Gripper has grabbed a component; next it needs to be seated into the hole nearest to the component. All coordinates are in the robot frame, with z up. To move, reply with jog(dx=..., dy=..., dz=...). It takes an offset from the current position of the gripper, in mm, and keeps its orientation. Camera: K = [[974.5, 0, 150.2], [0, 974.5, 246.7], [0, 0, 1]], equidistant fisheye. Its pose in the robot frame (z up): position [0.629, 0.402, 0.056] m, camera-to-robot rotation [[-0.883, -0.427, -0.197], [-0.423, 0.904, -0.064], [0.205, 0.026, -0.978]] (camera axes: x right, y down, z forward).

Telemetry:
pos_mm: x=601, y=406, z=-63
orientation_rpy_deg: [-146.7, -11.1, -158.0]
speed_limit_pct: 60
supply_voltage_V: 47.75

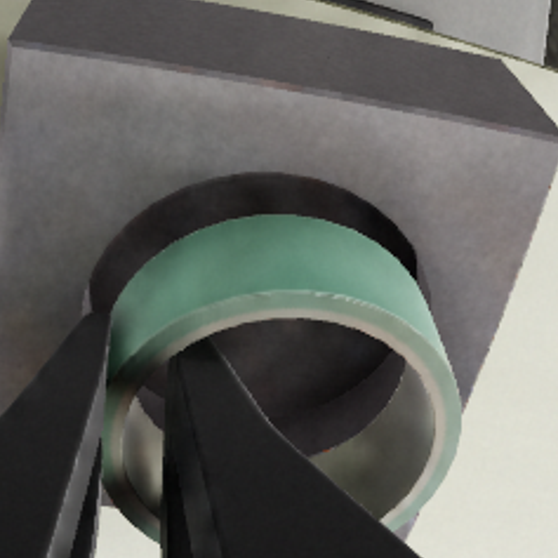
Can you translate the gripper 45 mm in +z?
jog(dx=0, dy=0, dz=45)
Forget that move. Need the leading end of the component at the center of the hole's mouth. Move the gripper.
jog(dx=2, dy=-3, dz=-2)
